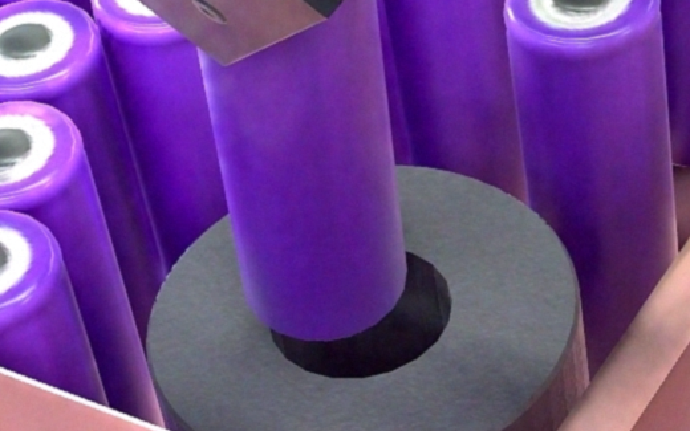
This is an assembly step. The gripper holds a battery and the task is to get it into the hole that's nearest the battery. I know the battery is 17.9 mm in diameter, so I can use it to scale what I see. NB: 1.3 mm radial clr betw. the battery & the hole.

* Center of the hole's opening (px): (360, 310)
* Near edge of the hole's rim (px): (373, 376)
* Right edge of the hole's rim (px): (451, 292)
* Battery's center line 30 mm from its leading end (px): (296, 92)
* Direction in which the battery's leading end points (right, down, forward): [0.11, 0.63, 0.77]
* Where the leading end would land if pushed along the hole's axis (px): (333, 321)
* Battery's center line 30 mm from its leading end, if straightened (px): (281, 74)
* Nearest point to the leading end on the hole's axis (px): (352, 270)
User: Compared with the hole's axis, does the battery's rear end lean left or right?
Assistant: Right
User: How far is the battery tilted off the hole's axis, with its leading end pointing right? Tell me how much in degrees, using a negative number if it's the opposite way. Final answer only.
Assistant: -2
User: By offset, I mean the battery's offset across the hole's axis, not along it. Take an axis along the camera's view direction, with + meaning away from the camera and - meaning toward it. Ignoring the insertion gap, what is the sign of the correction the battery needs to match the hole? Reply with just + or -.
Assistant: +
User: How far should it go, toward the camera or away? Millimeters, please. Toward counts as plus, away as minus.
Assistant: -1 mm
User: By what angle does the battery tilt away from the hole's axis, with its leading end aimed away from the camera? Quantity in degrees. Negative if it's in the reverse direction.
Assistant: 6
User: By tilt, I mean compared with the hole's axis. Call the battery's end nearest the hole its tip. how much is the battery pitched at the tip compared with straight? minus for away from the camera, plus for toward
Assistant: -6°
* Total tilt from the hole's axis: 6°
